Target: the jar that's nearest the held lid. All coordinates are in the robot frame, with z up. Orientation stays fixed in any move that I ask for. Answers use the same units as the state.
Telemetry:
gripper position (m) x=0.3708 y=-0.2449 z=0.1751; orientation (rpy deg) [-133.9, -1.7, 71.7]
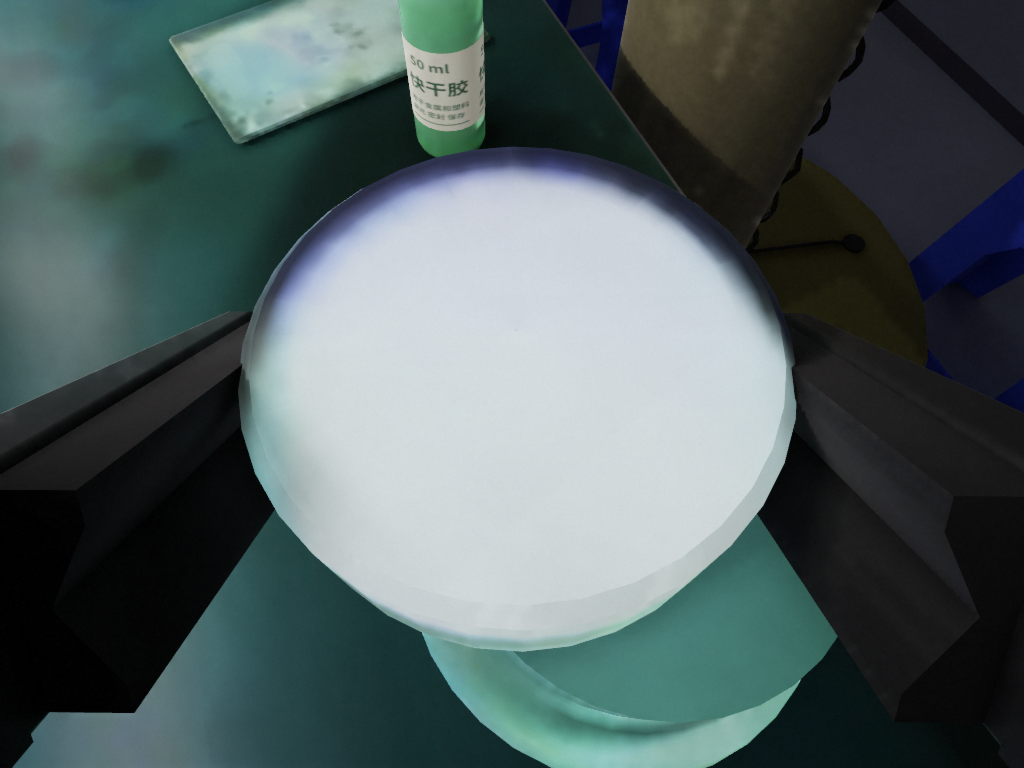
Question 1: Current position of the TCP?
x=0.3708 y=-0.2449 z=0.1751
